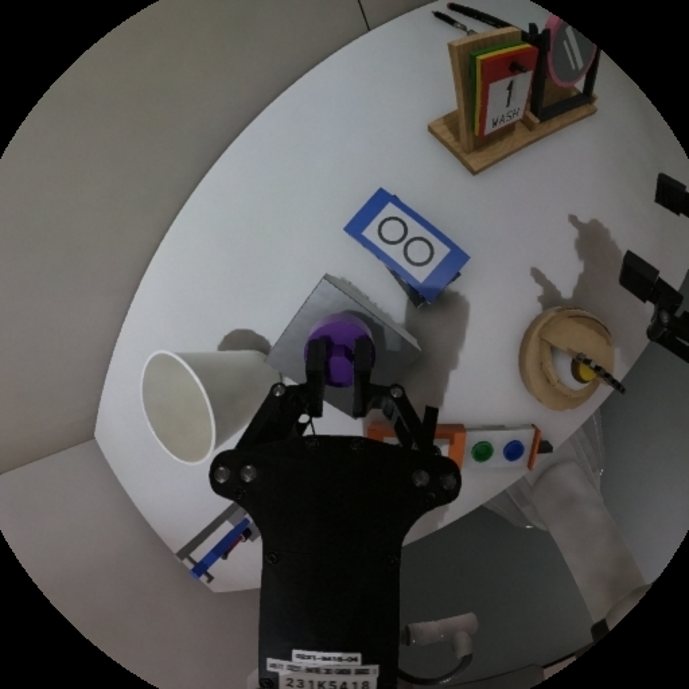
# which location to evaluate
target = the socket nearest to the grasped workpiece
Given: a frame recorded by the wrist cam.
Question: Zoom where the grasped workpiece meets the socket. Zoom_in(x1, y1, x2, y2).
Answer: zoom_in(250, 200, 470, 420)
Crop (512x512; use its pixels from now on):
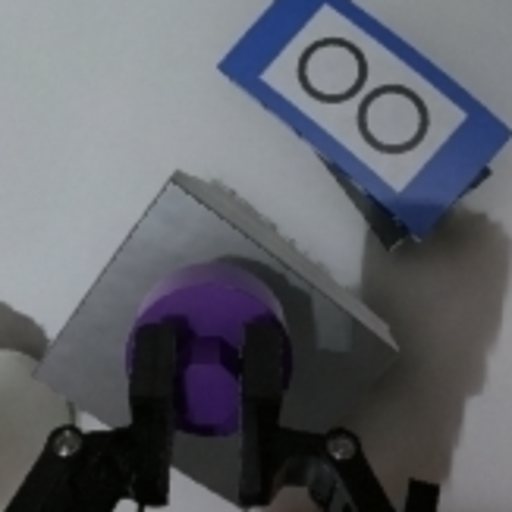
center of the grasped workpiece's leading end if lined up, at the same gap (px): (204, 424)
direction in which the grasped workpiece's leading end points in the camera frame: [0.01, -0.38, 0.93]

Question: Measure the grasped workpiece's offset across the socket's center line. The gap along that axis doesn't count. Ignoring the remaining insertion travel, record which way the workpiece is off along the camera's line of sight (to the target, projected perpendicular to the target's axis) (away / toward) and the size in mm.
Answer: Toward, 26 mm

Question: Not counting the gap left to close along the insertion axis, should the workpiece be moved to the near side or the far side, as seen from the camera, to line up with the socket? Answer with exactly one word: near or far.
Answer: far
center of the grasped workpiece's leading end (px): (210, 335)

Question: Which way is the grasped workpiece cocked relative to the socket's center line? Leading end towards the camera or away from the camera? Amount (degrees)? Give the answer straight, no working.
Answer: 0.6° away
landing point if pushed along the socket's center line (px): (213, 300)
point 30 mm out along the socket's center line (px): (204, 432)
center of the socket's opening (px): (208, 381)
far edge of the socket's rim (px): (203, 437)

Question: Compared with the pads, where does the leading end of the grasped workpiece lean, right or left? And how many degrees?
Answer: 0.0°
